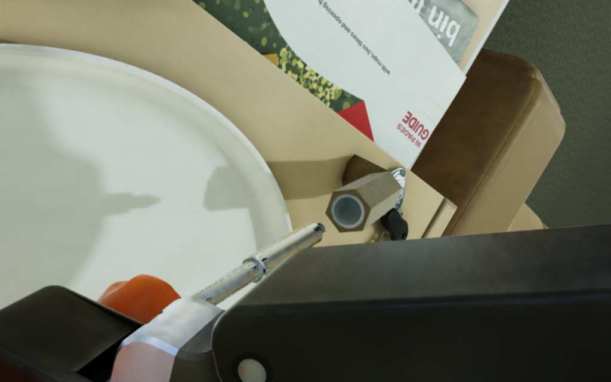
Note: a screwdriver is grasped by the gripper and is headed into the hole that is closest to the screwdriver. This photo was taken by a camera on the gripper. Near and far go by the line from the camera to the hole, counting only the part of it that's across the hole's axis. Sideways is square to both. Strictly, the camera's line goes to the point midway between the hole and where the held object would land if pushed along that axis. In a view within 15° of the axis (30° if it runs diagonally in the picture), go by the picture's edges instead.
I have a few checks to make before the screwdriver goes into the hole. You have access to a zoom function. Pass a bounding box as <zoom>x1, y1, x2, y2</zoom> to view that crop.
<zoom>260, 150, 380, 270</zoom>
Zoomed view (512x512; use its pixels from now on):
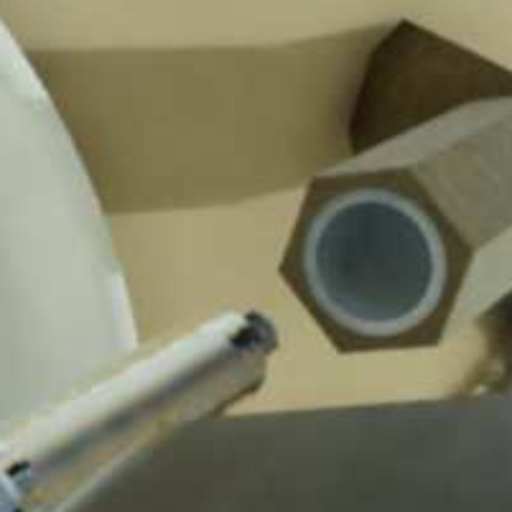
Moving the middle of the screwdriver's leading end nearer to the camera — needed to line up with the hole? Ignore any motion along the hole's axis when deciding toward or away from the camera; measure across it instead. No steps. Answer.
yes
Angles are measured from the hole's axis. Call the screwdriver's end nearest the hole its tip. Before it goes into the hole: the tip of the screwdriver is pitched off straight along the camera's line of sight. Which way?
Toward the lens
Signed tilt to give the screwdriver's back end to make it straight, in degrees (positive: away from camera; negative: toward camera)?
-2.7°
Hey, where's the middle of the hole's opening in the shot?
(373, 262)
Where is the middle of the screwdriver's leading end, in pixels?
(270, 327)
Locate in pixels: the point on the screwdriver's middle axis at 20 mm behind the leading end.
(182, 381)
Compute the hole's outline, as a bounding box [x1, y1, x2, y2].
[316, 201, 432, 322]
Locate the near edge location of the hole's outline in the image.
(422, 232)
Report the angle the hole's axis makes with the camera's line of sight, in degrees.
22.3
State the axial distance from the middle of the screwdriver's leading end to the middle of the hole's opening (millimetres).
19.2
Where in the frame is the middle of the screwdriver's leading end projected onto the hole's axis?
(309, 301)
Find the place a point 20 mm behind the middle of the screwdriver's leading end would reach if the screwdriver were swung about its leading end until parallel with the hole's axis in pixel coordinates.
(190, 377)
